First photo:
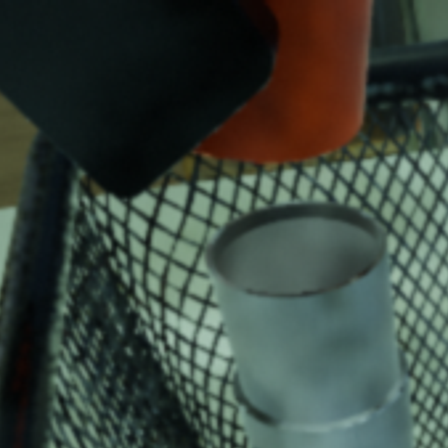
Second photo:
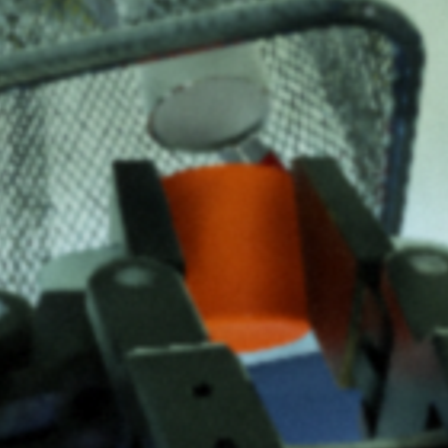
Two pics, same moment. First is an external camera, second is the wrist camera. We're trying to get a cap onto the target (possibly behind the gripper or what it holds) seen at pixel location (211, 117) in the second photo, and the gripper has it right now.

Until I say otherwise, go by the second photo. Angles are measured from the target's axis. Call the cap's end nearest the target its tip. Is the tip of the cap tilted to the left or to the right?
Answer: The tip is tilted to the right.
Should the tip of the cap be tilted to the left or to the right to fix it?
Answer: The tip should be tilted to the left.
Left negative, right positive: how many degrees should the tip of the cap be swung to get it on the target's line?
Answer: -6°
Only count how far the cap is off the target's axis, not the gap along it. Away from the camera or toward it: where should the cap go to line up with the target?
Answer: Away from it
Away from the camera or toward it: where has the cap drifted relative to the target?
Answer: Toward it
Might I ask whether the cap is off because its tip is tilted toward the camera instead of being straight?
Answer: Yes
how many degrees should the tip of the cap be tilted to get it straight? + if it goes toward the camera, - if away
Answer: -11°
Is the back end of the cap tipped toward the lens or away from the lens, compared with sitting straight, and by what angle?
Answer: Away from the lens, 11°
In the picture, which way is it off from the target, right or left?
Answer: left
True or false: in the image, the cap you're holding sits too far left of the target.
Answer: True
